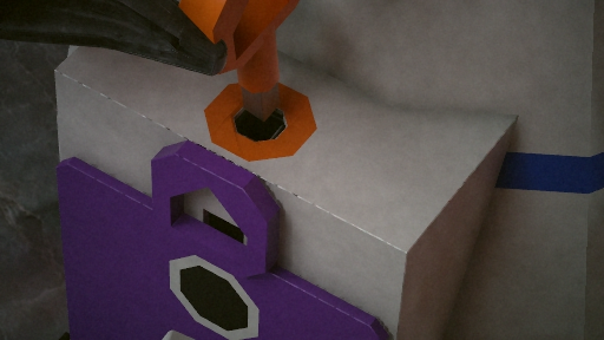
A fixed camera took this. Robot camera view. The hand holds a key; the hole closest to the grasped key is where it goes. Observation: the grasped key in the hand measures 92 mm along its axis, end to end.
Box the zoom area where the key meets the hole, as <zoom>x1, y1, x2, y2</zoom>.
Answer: <zoom>160, 10, 330, 180</zoom>
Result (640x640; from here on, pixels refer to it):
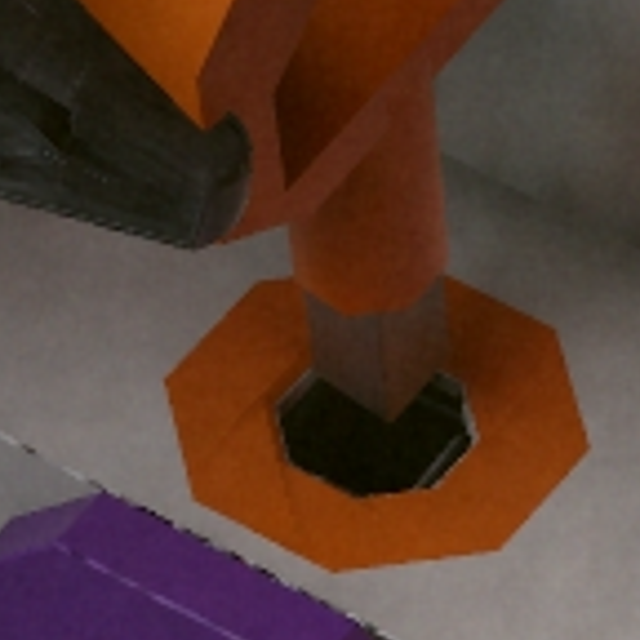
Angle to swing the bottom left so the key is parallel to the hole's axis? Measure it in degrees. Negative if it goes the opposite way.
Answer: 4
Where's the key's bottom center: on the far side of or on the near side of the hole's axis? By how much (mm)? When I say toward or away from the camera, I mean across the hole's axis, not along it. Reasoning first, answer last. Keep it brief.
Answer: Bottom at (384,379), hole at (376,414)
Gap along the axis ≈ 2.4 mm
Pushed straight in, it lands at (383,400)
Its miss has a component of 14.2 px to the far side
Scale that way ≈ 9.22 px/mm
Offset = 14.2 / 9.22 = 1.5 mm
Final answer: far side, 1.5 mm
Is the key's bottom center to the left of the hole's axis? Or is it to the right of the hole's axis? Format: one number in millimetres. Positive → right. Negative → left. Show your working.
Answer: Bottom at (384,379), hole at (376,414)
Gap along the axis ≈ 2.4 mm
Pushed straight in, it lands at (383,400)
Its miss has a component of 6.9 px right
Scale that way ≈ 12.57 px/mm
Offset = 6.9 / 12.57 = 0.5 mm
Final answer: 0.5
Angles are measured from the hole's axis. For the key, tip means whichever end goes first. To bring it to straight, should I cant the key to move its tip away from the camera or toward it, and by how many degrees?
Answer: Tip toward the camera, 15°
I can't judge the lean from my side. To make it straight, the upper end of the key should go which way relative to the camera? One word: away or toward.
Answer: away
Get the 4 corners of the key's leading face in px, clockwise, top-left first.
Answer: (377,326), (444,372), (391,432), (324,387)
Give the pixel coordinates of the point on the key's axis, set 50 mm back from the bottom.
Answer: (347,63)
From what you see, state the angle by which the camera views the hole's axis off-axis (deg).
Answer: 43°
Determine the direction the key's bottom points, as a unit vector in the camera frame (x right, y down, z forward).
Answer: [0.04, 0.44, 0.90]
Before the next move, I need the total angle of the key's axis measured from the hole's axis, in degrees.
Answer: 16°
